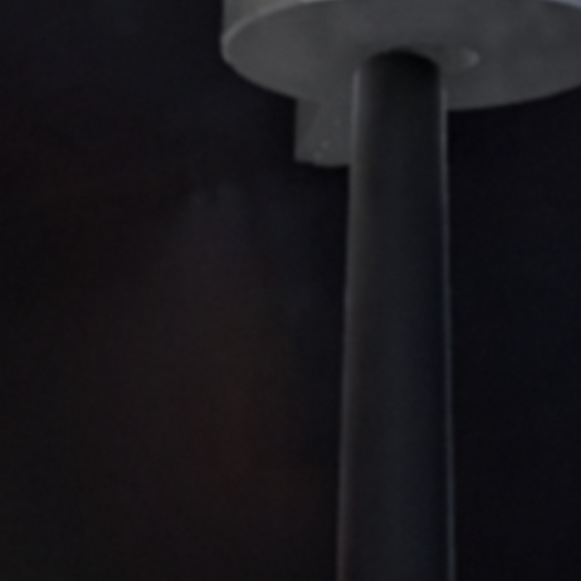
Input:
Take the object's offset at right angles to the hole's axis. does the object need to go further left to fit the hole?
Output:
no
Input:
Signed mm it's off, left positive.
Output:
3.8 mm
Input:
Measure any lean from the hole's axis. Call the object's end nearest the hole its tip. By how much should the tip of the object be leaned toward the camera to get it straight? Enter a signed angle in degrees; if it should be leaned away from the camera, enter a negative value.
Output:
19.3°
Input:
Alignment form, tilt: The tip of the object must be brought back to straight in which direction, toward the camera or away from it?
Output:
The tip must be brought back 19.3° toward the camera.
